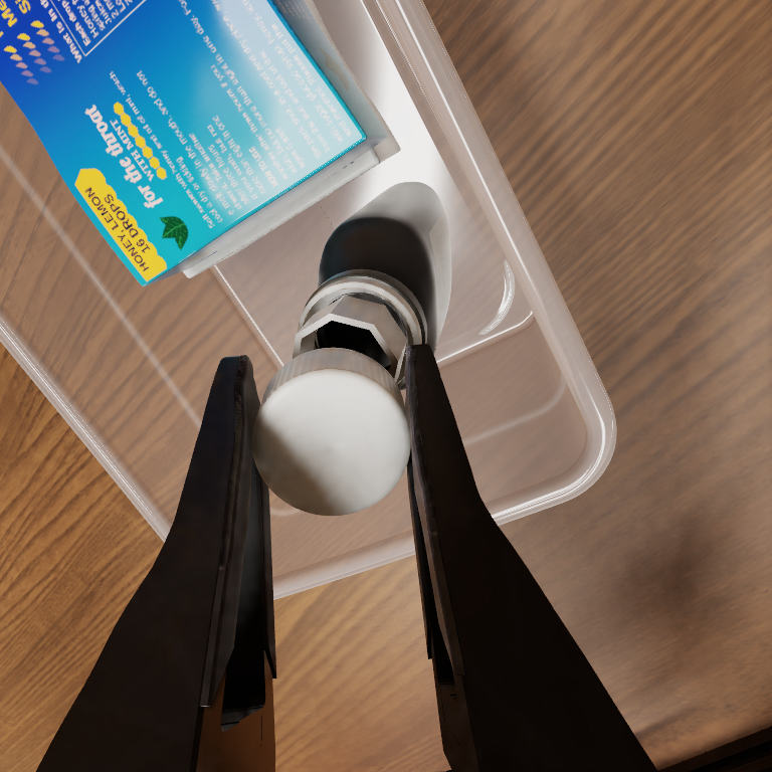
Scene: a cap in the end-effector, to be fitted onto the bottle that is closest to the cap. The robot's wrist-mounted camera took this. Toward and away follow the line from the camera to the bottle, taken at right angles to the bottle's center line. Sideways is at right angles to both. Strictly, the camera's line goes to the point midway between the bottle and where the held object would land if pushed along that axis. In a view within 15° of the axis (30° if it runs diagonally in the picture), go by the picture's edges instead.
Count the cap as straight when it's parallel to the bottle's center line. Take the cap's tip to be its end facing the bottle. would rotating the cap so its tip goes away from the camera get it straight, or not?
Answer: no
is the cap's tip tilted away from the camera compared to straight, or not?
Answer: yes
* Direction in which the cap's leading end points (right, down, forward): [-0.07, -0.29, 0.96]
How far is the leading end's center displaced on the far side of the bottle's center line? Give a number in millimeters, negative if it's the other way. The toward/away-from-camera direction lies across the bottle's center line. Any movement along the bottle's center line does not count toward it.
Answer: 6.2
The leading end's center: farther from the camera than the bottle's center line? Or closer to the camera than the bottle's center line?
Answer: Farther
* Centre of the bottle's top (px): x=343, y=367
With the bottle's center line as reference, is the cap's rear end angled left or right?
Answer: Right
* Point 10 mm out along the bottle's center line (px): x=330, y=387
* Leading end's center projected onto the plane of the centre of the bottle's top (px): x=344, y=397
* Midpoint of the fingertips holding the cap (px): x=328, y=369
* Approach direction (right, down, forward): [0.18, -0.43, 0.88]
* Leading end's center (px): x=333, y=417
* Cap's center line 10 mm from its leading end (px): x=332, y=435
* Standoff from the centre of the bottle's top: 9.3 mm
